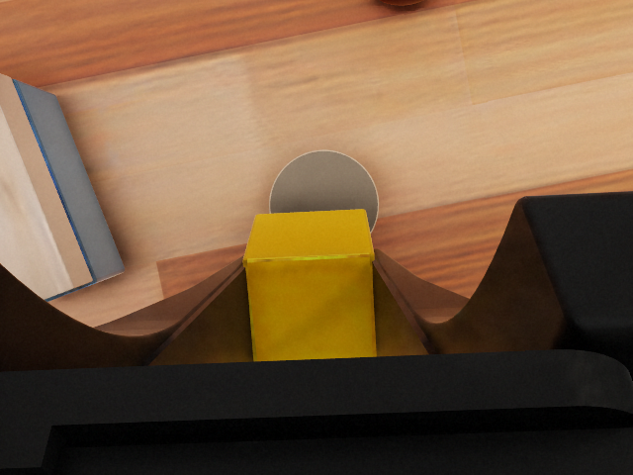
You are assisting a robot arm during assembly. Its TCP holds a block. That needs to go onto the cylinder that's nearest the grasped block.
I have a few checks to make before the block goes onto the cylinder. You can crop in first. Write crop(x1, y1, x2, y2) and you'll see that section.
crop(100, 90, 470, 460)
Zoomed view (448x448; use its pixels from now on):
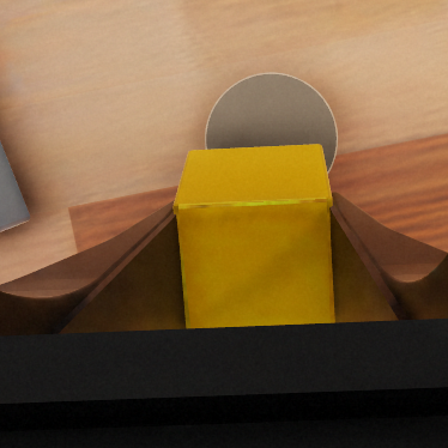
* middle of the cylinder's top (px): (271, 139)

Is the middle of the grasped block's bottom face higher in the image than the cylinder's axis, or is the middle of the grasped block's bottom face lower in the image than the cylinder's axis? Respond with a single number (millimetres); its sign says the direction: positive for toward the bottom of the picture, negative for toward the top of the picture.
15.2

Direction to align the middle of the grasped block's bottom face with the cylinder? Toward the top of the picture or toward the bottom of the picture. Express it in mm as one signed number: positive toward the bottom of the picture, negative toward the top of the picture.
-15.2

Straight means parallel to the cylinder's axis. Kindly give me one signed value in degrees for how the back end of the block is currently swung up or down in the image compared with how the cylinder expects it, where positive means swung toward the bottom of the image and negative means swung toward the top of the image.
+18.5°
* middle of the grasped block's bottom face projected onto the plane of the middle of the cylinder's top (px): (259, 206)
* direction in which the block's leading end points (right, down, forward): [0.01, -0.37, 0.93]

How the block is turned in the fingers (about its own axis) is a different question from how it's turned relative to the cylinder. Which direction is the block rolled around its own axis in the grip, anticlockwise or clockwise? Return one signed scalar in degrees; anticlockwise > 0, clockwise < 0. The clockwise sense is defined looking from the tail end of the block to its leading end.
0.0

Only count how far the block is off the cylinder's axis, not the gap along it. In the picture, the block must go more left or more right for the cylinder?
More right

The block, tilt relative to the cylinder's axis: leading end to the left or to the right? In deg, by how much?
right, 0.6°

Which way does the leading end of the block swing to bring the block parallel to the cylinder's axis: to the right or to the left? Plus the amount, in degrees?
left, 0.6°
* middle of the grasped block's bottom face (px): (258, 209)

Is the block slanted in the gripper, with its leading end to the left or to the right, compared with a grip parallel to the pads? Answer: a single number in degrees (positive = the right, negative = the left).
-0.2

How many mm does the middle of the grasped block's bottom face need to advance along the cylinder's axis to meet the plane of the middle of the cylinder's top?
Can't tell exactly from nearly end-on: about 5 to 24 mm. A side view would settle it.
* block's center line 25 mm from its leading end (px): (257, 264)
